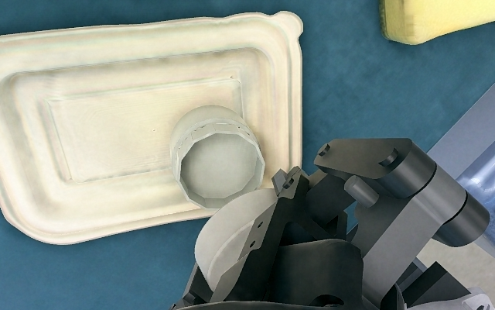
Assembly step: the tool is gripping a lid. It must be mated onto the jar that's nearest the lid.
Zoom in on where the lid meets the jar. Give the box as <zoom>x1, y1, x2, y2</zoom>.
<zoom>90, 70, 330, 310</zoom>
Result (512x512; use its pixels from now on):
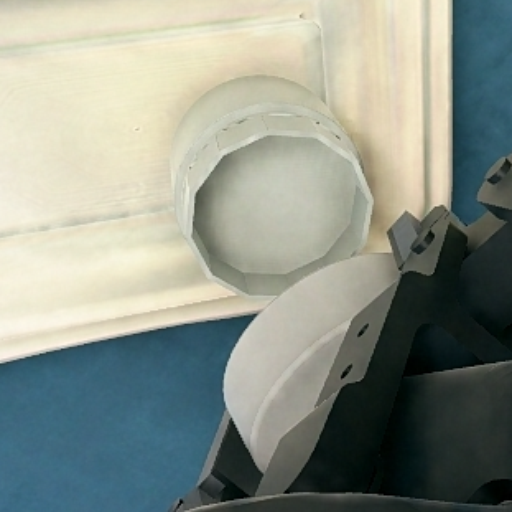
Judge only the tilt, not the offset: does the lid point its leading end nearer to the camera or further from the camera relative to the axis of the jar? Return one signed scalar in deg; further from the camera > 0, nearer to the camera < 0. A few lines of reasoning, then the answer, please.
If it were straight, the lid would be seen about 37° from end-on
It's seen about 56° from end-on
Its rear end leans 56 - 37 = 19° further from the camera, so its leading end points nearer to the camera
So: -19
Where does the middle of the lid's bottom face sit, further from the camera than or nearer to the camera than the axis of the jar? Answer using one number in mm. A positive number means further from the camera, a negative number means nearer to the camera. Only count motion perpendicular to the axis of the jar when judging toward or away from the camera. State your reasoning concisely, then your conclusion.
Leading end at (333, 345), jar at (281, 219)
Gap along the axis ≈ 29.5 mm
Pushed straight on, it lands at (308, 280)
Its miss has a component of 67.1 px further from the camera
Scale that way ≈ 3.44 px/mm
Offset = 67.1 / 3.44 = 19.5 mm
So: 19.5
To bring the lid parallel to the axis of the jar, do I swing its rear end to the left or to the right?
left
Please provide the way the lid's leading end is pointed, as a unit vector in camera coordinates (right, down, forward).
[-0.48, -0.55, 0.69]
